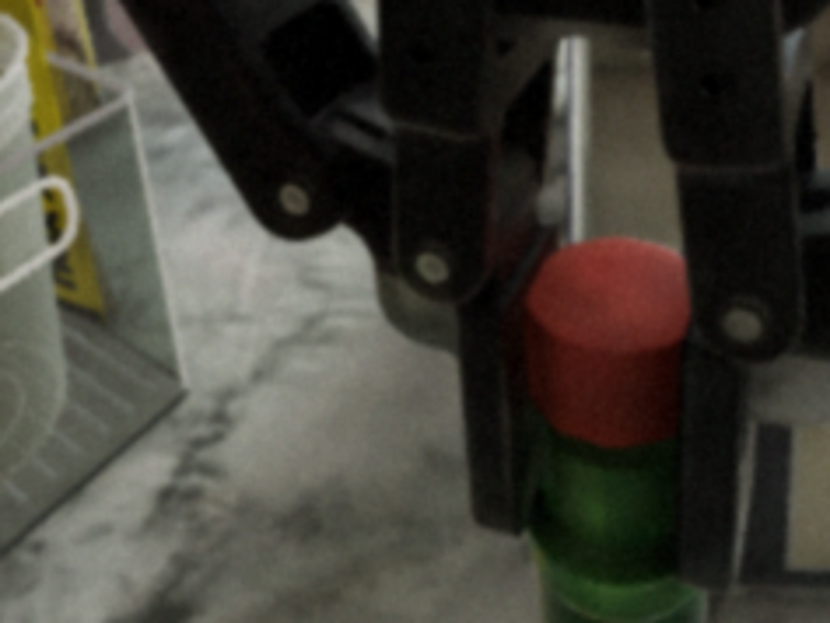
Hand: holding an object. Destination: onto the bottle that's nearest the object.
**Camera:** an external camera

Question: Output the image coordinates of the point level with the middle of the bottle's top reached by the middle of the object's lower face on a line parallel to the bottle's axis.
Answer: (617, 403)
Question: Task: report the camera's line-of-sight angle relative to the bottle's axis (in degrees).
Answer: 44°
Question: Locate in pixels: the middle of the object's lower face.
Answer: (617, 379)
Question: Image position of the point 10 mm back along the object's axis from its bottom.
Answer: (615, 317)
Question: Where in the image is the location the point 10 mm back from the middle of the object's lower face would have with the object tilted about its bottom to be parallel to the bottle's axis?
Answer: (617, 319)
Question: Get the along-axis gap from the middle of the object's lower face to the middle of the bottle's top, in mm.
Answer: 4.3 mm
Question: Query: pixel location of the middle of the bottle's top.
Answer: (619, 405)
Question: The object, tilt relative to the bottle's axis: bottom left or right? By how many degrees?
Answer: right, 1°
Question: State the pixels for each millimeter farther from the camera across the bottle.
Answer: 5.9
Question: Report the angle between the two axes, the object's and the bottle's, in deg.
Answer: 2°
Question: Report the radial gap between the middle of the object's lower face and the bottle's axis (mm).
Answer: 0.5 mm
